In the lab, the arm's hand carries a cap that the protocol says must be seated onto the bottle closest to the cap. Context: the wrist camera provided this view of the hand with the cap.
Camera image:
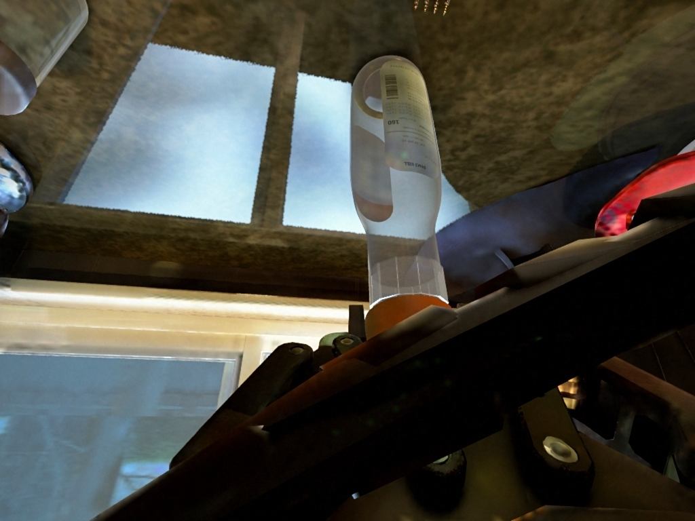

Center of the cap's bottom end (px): [408, 318]
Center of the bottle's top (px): [408, 307]
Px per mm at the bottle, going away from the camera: 0.7
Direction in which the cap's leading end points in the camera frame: [0.00, -0.78, 0.63]
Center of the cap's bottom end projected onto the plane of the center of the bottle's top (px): [407, 308]

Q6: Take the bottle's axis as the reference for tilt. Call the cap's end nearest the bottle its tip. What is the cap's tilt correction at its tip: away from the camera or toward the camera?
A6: The tip needs 9.9° toward the camera.

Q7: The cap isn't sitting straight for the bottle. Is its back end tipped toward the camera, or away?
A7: Toward

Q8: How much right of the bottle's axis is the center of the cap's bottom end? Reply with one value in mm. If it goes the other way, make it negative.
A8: 0

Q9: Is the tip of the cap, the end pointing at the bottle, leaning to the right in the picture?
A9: No

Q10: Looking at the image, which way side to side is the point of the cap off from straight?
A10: Left
